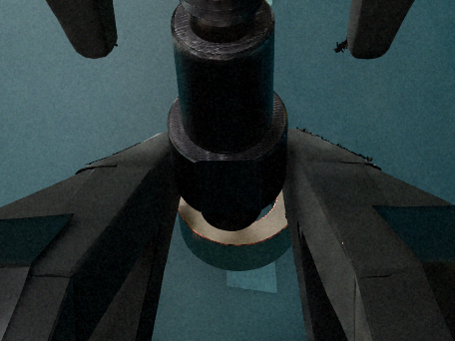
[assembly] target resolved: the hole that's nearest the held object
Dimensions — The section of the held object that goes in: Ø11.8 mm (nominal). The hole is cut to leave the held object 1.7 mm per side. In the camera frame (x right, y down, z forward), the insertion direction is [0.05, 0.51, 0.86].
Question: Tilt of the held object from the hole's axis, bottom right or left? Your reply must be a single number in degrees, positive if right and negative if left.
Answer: 0

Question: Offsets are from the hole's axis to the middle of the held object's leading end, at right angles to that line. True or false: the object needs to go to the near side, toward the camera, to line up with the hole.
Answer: False

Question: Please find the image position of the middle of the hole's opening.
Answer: (238, 192)

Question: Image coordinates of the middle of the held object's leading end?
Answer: (230, 208)

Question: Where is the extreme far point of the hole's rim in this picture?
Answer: (237, 161)

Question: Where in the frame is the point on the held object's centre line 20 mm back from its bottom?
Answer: (227, 143)

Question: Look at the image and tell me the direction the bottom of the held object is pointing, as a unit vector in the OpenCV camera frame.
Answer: [0.05, 0.51, 0.86]

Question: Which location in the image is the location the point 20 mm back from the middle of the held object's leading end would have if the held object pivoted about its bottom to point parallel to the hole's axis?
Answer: (227, 144)

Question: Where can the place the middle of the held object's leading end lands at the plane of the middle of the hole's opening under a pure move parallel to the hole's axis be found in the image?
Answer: (231, 223)

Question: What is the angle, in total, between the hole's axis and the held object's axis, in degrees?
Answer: 0
